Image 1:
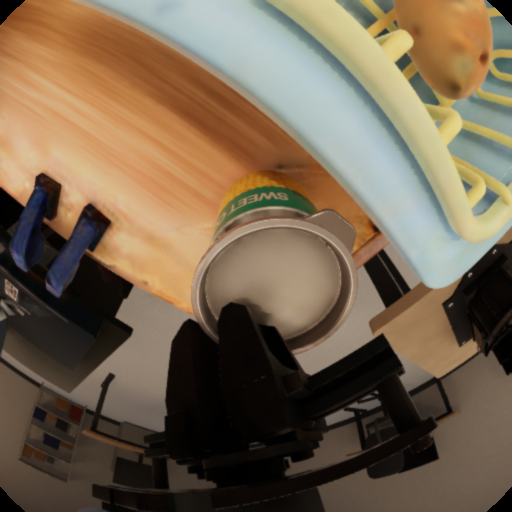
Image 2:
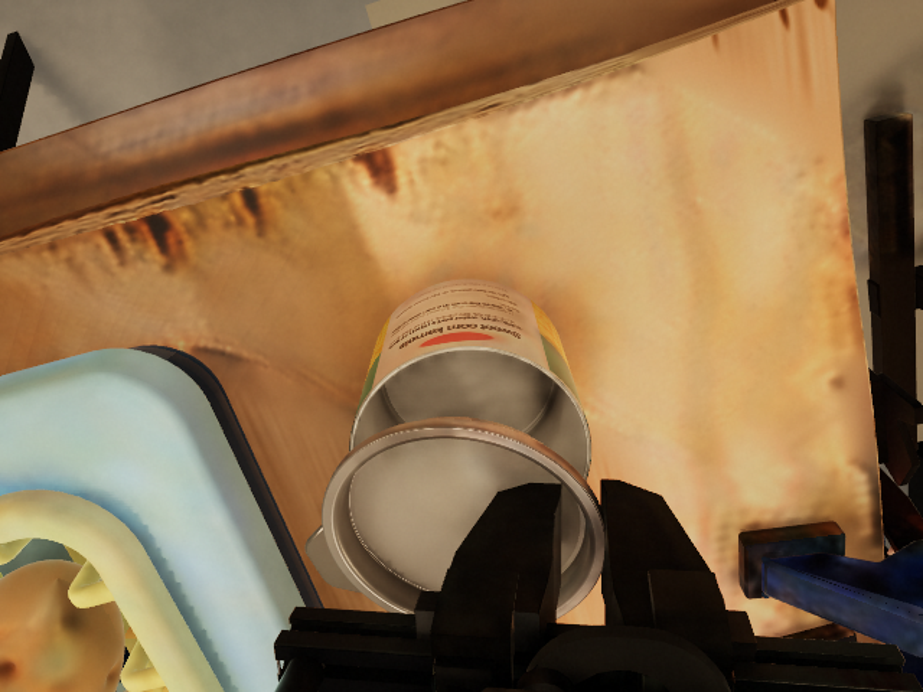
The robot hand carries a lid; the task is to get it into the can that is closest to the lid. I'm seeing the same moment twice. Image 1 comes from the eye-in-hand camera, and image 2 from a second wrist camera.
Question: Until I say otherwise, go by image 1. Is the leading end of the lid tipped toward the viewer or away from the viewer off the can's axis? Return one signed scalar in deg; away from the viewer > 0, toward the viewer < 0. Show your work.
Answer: Leading end at (274, 289)
10 mm back along its center line: (278, 304)
If it were straight, that would be at (276, 309)
The difference has a component of 3.6 px toward the viewer
At about 1.83 px/mm, that's 3.6 / 1.83 = 2.0 mm
Its rear end leans asin(2.0 / 10) = 12° that way, so its leading end points away from the viewer
Answer: 12
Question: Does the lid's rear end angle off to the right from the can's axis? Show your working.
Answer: Leading end at (274, 289)
10 mm back along its center line: (278, 304)
If it were straight, that would be at (276, 309)
The difference has a component of 1.8 px to the right
At about 2.81 px/mm, that's 1.8 / 2.81 = 0.6 mm
Its rear end leans asin(0.6 / 10) = 3° that way, so its leading end points to the left
Answer: yes
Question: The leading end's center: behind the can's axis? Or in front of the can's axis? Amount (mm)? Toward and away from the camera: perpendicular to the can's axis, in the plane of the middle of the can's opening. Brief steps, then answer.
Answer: Image 1: leading end at (274, 289), can at (272, 266)
Image 2: leading end at (466, 512), can at (470, 457)
Let g be the gap along the axis, d the offset away from image 1's camera, and s the offset to the right in image 1
s ≈ -0.4 mm
In image 1 it looks 9.0 mm out along the axis: 0.63 g + 0.77 d = 9.0
In image 2 it looks 12.3 mm out along the axis: 0.51 g - 0.77 d - 0.39 s = 12.3
Solving: g = 18.5 mm, d = -3.5 mm
Answer: 3.5 mm in front
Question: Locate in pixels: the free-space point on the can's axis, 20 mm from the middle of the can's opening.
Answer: (276, 298)
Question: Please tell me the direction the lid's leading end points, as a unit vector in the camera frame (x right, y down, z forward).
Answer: [-0.06, -0.42, 0.91]
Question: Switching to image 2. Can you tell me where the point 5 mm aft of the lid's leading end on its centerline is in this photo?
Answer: (463, 528)
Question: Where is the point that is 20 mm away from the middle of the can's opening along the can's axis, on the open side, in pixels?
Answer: (471, 504)
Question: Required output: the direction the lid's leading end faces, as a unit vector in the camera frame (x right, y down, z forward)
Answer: [0.14, -0.51, 0.85]
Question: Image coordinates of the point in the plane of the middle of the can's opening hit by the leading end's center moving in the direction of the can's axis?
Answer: (465, 469)
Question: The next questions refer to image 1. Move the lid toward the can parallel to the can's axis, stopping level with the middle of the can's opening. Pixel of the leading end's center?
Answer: (271, 260)
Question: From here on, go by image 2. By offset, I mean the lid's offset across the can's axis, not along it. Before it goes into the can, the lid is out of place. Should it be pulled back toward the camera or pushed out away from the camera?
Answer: Pulled back
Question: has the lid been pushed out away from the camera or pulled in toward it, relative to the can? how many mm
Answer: pushed out away from the camera, 3.3 mm
